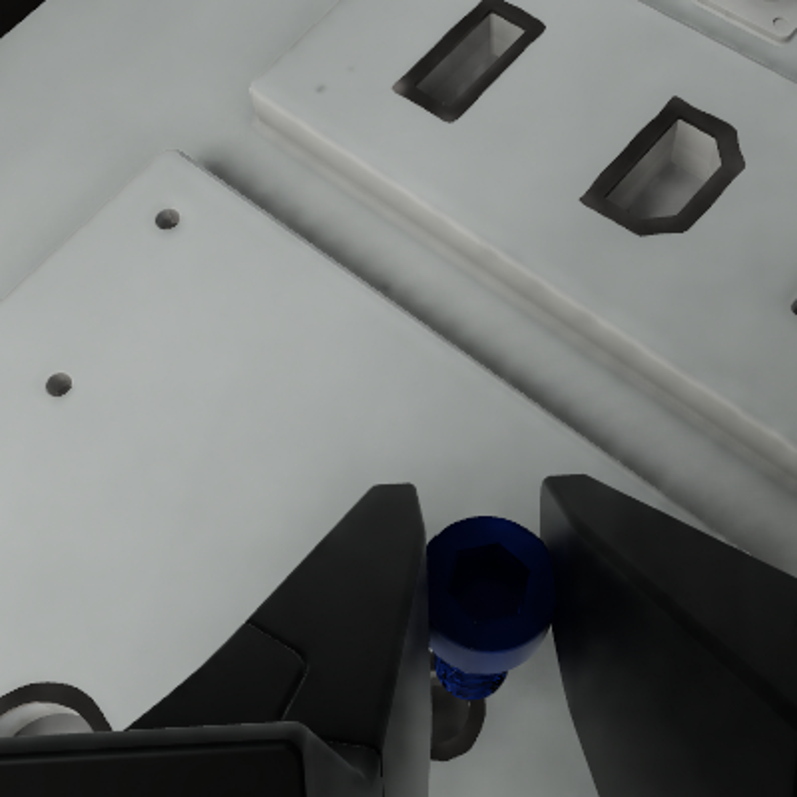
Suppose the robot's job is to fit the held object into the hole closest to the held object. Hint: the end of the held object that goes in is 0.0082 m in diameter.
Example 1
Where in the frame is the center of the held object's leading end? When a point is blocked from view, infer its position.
(470, 662)

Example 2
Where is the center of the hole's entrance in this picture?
(432, 705)

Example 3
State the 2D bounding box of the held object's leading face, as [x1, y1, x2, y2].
[433, 626, 507, 700]

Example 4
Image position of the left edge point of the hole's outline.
(395, 706)

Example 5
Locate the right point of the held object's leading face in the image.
(508, 662)

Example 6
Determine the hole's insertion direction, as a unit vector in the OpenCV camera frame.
[0.12, 0.44, 0.89]

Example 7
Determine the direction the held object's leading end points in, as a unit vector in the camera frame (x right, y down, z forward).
[0.04, 0.46, 0.89]

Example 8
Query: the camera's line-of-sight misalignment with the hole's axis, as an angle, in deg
12°

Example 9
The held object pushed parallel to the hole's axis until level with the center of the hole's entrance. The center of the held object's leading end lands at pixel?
(474, 688)

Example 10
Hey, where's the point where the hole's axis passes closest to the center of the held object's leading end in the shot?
(424, 681)

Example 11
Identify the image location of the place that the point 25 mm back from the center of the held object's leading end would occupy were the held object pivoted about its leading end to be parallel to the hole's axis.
(461, 598)

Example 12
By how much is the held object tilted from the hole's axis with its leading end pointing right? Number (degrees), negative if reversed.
-5

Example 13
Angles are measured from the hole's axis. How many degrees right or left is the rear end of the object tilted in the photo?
5° right.

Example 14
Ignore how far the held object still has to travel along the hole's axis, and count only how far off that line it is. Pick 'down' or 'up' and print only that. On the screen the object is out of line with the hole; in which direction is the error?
up

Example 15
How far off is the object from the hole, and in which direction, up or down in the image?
1.9 mm up

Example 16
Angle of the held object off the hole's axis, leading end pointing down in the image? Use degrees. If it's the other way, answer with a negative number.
1
